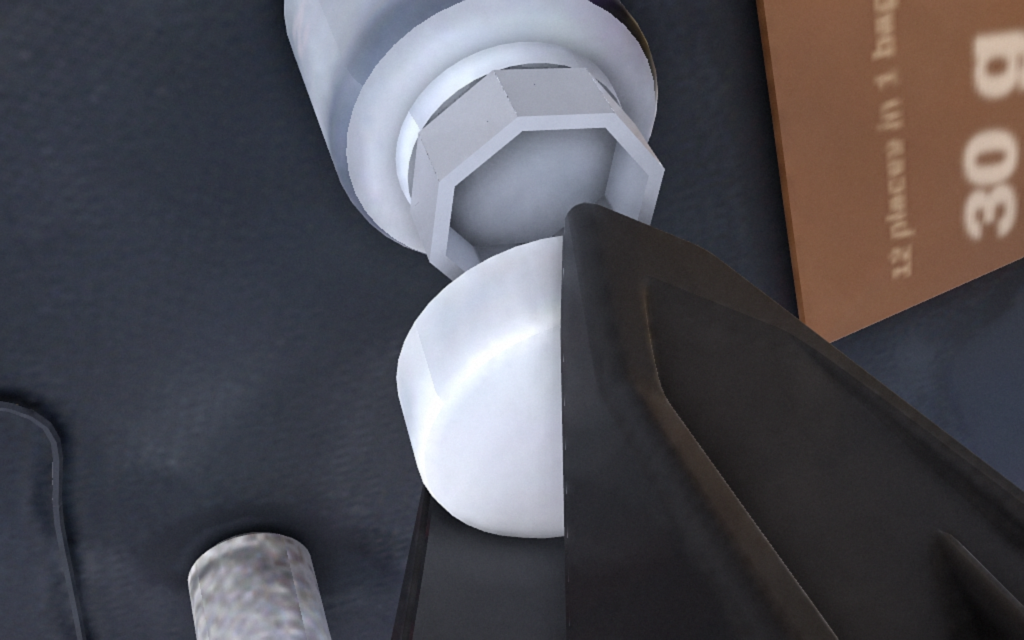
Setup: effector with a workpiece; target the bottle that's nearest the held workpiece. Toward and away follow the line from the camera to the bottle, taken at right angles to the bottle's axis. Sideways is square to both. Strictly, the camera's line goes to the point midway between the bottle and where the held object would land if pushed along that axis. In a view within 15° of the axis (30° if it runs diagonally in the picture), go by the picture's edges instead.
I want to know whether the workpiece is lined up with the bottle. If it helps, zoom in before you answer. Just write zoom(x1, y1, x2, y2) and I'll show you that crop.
zoom(310, 90, 840, 620)
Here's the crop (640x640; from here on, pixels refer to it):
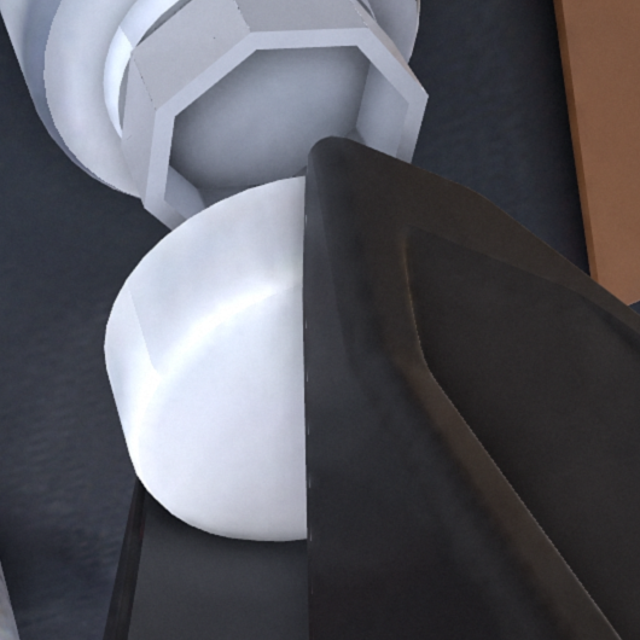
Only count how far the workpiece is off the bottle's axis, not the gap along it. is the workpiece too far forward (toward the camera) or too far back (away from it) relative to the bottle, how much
too far back, 7 mm
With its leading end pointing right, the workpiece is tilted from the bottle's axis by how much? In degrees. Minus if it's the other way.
2
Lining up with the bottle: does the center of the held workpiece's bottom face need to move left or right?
Right
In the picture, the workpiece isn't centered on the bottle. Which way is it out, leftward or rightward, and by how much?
Leftward, 5 mm
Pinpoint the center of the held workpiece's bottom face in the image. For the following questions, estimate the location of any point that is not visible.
(287, 308)
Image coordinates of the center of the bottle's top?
(286, 152)
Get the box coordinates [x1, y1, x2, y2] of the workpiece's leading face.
[100, 160, 464, 435]
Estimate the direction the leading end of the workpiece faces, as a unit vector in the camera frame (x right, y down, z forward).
[-0.25, -0.67, 0.70]
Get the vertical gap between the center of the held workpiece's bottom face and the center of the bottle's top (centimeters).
0.8 cm
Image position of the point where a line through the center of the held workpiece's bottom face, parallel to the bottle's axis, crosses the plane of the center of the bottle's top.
(255, 240)
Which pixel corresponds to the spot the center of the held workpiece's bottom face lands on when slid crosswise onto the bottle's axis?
(320, 219)
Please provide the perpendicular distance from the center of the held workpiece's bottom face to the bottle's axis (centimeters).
0.8 cm
